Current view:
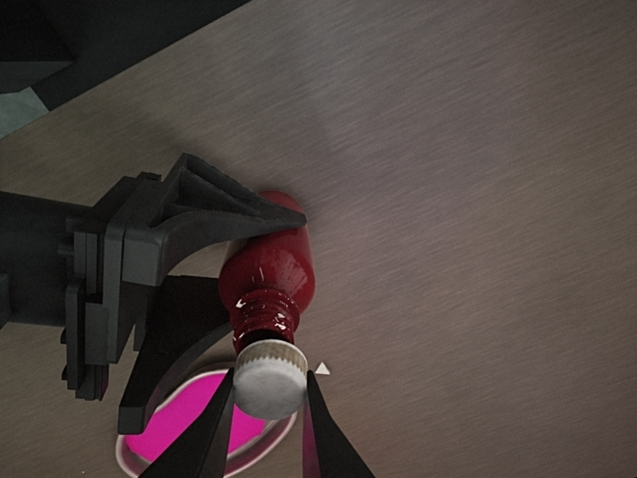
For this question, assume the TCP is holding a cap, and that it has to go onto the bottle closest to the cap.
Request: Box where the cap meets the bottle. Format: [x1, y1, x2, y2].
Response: [190, 290, 340, 440]
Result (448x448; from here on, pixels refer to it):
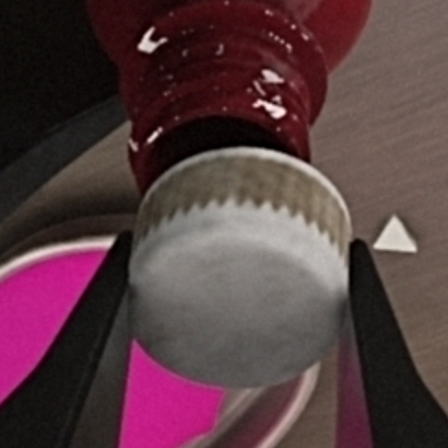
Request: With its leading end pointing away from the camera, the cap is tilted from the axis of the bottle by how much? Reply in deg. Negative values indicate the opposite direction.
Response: 1
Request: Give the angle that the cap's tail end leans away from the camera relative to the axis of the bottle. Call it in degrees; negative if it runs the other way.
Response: -1
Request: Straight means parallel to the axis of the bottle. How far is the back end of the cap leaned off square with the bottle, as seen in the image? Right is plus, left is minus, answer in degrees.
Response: -3°
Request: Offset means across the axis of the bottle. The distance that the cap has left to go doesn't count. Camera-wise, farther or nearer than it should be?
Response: Farther
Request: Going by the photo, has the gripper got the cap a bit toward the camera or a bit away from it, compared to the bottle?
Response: A bit away from the camera, 4.3 mm.
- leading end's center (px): (244,230)
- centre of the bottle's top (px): (218,174)
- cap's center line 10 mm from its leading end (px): (238,285)
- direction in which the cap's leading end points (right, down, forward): [-0.03, -0.42, 0.91]
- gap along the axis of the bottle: 6.4 mm
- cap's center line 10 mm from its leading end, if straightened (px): (242,286)
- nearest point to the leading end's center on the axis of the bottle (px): (216,206)
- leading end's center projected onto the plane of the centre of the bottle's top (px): (245,197)
